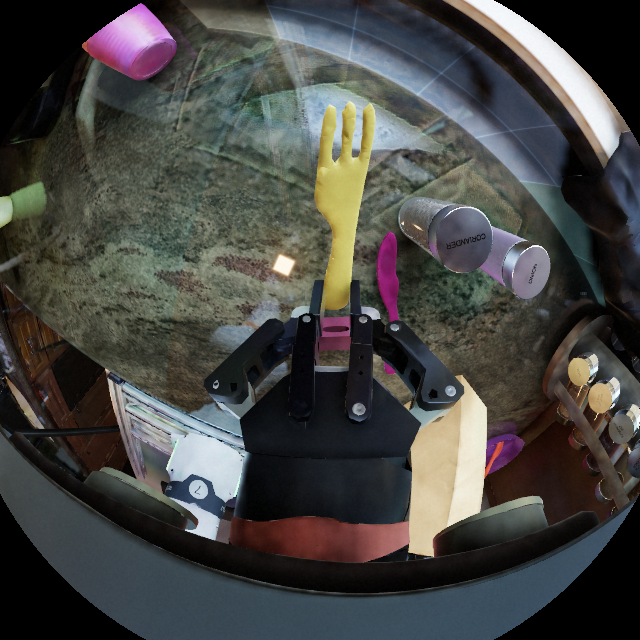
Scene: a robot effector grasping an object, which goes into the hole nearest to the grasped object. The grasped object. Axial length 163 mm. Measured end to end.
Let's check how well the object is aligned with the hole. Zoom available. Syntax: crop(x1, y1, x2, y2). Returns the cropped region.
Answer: crop(290, 250, 390, 350)
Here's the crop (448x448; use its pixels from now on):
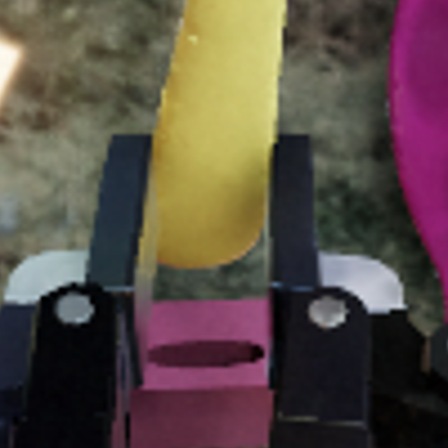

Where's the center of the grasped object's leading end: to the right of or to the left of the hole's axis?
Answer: left

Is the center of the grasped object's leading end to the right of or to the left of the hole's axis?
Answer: left

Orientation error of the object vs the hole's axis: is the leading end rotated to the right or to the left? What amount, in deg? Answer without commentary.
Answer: 0.6° right

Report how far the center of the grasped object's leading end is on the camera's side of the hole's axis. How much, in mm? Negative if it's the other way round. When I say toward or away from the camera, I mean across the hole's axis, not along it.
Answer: -10

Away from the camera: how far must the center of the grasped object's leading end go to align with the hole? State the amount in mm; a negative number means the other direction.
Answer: -10

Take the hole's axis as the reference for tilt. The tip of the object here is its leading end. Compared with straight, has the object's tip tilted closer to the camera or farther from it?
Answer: Farther from the camera.

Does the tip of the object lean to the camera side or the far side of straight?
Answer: It leans to the far side, by 1.9°.

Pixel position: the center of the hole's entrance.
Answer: (205, 354)

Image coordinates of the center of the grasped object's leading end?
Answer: (196, 263)

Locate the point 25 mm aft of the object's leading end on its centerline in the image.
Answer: (202, 195)

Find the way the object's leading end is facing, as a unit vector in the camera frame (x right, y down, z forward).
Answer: [0.01, 0.42, 0.91]

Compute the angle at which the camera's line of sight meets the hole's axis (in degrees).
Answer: 25.0

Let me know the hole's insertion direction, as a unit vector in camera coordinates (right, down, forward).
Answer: [0.00, 0.45, 0.89]

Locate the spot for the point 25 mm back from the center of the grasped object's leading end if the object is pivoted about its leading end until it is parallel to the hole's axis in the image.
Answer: (204, 191)

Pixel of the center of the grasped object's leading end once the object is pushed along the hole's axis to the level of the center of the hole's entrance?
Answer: (192, 305)
